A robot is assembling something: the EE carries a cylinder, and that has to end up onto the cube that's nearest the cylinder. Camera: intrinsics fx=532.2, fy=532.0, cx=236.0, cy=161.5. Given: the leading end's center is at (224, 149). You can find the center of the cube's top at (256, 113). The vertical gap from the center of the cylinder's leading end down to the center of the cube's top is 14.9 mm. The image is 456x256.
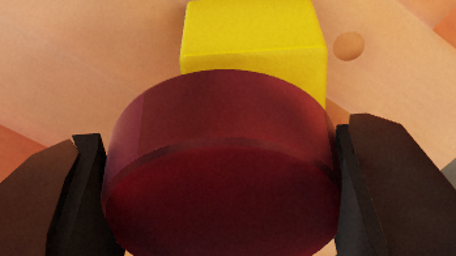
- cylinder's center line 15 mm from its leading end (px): (225, 216)
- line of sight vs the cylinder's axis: 49°
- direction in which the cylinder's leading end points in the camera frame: [-0.03, -0.77, 0.63]
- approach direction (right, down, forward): [-0.02, -0.63, 0.78]
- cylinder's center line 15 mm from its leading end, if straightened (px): (224, 204)
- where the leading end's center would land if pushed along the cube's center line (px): (224, 106)
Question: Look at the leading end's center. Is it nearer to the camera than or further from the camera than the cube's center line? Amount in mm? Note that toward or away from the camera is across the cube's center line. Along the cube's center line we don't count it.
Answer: nearer, 2.1 mm
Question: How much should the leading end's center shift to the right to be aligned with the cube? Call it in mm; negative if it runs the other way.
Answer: 6.8
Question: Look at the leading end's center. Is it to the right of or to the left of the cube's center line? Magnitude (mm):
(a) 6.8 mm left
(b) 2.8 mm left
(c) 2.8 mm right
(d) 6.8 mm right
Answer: a
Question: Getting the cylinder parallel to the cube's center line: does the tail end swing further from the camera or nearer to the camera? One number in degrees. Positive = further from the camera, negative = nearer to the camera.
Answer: -12
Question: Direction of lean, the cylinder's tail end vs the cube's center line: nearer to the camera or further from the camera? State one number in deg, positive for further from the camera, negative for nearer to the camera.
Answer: 12
